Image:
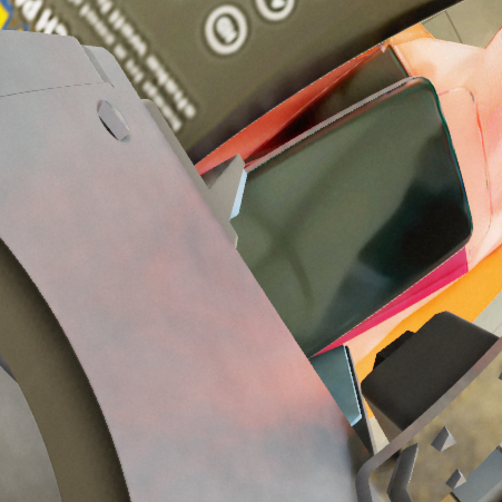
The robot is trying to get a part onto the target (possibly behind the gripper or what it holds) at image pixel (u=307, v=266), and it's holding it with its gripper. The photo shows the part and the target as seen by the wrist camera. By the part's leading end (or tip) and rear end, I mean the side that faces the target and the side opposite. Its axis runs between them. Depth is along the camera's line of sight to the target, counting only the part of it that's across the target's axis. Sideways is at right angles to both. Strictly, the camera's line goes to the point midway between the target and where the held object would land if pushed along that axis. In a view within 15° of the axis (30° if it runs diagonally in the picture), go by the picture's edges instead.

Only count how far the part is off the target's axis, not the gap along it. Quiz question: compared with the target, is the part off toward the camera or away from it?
Toward it
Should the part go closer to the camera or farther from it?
Farther
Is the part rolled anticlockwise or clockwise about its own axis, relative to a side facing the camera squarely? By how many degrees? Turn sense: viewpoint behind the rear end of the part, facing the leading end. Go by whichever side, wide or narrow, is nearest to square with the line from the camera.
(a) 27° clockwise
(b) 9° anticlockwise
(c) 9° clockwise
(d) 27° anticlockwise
a
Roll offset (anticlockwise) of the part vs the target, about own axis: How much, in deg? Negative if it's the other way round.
9
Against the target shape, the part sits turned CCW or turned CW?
CCW
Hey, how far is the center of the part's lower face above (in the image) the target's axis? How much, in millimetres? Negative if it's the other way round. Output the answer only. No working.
5
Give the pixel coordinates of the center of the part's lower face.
[309, 251]
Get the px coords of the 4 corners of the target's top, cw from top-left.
[52, 259], [444, 96], [468, 274], [171, 430]
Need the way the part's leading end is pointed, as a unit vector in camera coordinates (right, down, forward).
[-0.35, -0.35, 0.87]
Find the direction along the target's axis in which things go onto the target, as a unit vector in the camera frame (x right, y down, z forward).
[-0.32, -0.40, 0.86]
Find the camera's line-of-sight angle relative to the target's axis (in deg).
32
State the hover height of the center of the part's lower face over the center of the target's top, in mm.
6
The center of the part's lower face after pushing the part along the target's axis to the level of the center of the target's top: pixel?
[303, 246]
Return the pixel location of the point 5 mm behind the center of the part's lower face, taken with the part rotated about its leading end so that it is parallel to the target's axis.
[314, 255]
